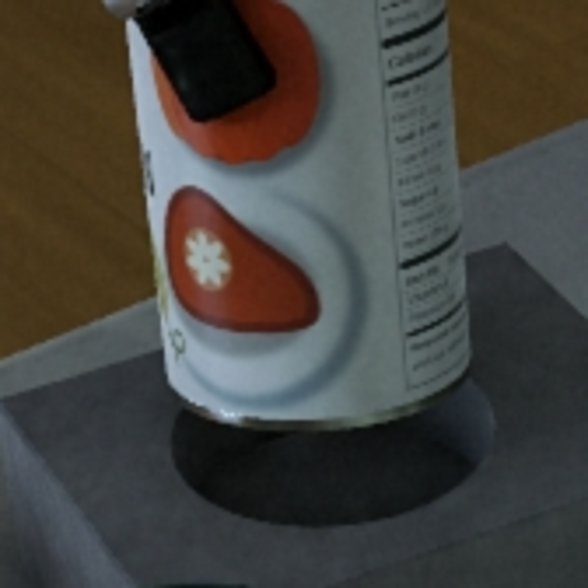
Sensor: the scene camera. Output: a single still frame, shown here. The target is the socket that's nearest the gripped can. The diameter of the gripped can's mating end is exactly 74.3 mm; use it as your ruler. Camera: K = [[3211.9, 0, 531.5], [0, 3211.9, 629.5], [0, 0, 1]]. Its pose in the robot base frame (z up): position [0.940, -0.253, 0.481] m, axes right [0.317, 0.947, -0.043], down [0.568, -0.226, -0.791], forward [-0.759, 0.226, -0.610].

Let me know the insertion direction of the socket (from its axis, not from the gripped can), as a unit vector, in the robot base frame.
[0.00, 0.00, -1.00]
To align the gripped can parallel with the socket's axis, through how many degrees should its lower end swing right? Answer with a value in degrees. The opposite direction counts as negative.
+1
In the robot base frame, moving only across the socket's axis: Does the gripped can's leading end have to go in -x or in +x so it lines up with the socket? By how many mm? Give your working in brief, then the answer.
Move right ≈ 1.5 mm, along [0.22, 0.98, 0.00]
Move away from the camera ≈ -8.5 mm, along [-0.98, 0.22, 0.00]
x: 1.5 × 0.22 + -8.5 × -0.98 = 8.7 mm
Answer: +x, 8.7 mm
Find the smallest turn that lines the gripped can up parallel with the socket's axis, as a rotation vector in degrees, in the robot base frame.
[3, 10, 0]
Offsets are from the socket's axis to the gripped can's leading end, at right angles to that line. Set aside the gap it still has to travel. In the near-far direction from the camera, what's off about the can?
It's too far from the camera.
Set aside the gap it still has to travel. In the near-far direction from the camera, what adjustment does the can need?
Move it nearer the camera.
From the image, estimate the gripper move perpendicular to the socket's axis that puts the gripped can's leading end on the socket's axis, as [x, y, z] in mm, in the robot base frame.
[8.6, -0.3, 0.0]
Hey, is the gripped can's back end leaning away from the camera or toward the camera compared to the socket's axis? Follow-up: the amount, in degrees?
away, 11 degrees
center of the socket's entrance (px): [332, 431]
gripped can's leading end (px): [320, 374]
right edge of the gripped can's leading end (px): [473, 362]
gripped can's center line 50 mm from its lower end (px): [302, 176]
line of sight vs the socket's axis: 56 degrees
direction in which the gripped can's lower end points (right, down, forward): [0.05, 0.89, 0.45]
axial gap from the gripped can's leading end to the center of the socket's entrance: 10.8 mm
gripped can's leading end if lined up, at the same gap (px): [328, 393]
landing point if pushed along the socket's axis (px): [323, 412]
